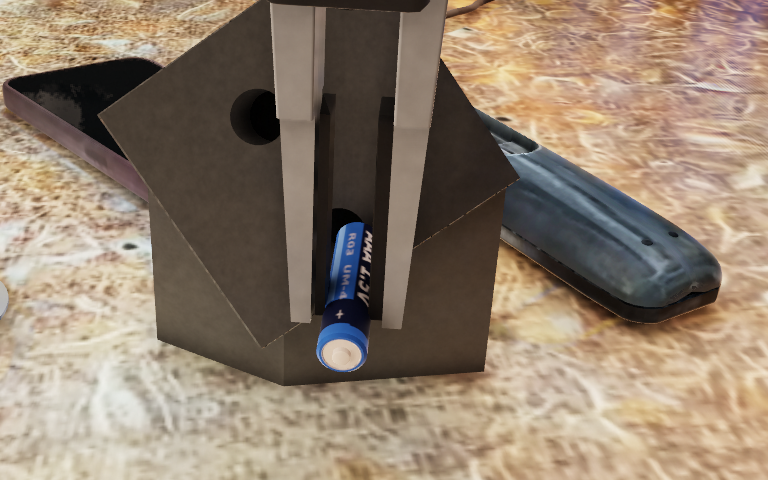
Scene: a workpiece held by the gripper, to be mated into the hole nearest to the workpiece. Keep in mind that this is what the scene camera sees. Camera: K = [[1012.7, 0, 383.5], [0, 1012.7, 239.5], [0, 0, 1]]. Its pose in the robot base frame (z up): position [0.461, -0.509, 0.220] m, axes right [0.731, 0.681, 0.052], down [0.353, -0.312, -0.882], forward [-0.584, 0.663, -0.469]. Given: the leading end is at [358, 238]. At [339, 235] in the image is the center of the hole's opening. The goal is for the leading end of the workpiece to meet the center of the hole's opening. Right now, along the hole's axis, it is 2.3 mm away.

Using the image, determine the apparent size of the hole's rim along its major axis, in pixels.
56
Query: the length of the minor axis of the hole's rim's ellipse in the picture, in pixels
54
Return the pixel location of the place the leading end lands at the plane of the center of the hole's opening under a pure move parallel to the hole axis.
[359, 237]
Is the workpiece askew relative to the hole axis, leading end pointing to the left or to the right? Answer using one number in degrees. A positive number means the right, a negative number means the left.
+1
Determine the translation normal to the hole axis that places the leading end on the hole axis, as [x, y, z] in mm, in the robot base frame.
[-3.7, -3.0, -0.1]
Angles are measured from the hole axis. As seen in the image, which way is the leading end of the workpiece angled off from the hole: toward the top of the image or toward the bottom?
top
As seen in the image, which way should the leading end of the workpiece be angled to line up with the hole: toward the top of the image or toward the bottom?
bottom
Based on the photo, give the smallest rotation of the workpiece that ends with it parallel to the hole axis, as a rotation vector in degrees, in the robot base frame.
[-20, -17, -1]
